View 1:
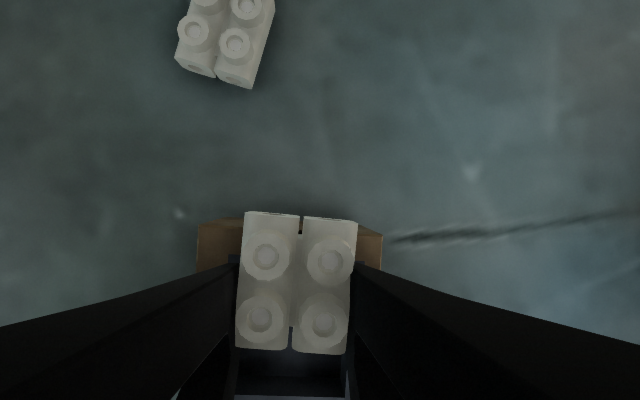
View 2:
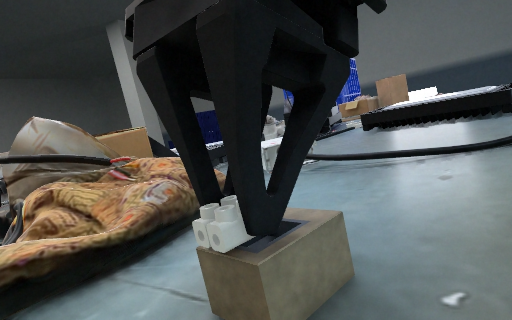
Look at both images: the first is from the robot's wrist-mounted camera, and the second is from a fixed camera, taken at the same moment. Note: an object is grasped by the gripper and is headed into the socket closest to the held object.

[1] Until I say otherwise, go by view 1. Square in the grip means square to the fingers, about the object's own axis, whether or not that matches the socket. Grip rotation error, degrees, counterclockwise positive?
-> -5°
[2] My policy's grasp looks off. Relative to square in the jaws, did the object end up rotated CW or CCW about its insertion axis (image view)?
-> CW
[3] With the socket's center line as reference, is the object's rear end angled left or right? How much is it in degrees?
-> 1° left
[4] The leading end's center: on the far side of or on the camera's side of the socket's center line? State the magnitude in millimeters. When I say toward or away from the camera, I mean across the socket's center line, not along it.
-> 13.9 mm to the camera's side
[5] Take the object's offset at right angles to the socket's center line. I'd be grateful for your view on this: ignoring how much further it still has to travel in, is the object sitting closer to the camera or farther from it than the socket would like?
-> closer
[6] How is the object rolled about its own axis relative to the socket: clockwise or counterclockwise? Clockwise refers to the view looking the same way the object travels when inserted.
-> Clockwise
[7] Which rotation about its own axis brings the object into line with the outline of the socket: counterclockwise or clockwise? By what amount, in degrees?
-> 2° counterclockwise
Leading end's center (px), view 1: (296, 272)
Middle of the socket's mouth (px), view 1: (292, 333)
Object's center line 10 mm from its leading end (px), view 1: (295, 284)
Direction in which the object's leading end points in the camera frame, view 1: [-0.05, -0.01, 1.00]
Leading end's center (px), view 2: (235, 237)
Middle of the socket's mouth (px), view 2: (261, 232)
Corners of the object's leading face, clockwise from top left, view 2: (197, 244), (242, 223), (273, 229), (226, 253)
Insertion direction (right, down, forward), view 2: [0.22, 0.97, 0.12]
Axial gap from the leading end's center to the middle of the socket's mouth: 3.6 mm
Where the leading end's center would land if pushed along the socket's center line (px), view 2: (237, 245)
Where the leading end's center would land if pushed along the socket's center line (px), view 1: (296, 269)
